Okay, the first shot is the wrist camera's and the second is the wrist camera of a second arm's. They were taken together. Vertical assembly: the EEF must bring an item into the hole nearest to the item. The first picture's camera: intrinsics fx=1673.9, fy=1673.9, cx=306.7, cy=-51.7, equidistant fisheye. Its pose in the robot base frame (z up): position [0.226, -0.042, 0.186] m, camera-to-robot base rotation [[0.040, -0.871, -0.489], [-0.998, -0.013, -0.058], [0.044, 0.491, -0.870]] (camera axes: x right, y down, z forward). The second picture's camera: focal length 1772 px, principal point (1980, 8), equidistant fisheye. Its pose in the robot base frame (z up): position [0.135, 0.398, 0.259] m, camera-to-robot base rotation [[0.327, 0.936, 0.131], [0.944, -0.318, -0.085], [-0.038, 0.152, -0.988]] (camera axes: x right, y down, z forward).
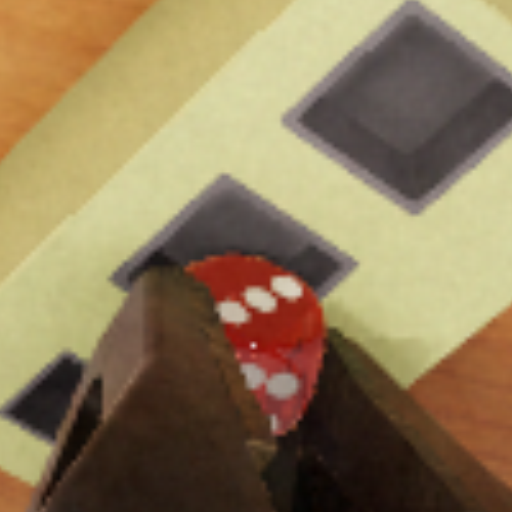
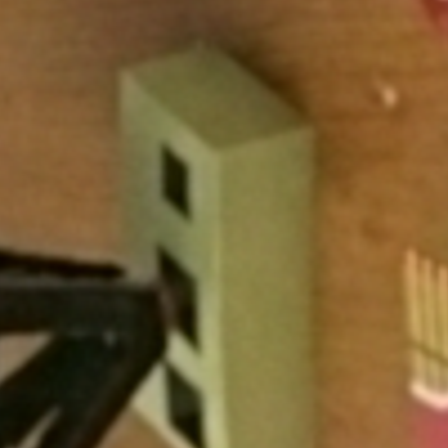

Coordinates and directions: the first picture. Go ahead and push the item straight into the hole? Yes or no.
No. Twist the item 20.7 degrees clockwise, as seen from its rear end. Then guide it straight in.
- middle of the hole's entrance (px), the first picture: (233, 272)
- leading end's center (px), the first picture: (233, 305)
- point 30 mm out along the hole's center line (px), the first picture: (236, 453)
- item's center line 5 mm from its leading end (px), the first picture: (235, 333)
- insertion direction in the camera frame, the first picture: [-0.04, -0.49, 0.87]
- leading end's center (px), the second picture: (161, 304)
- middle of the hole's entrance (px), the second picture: (178, 299)
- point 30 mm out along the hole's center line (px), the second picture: (86, 333)
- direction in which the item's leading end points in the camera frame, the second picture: [0.05, -0.19, 0.98]
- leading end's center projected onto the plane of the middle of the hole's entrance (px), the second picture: (177, 297)
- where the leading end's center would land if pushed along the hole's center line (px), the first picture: (233, 274)
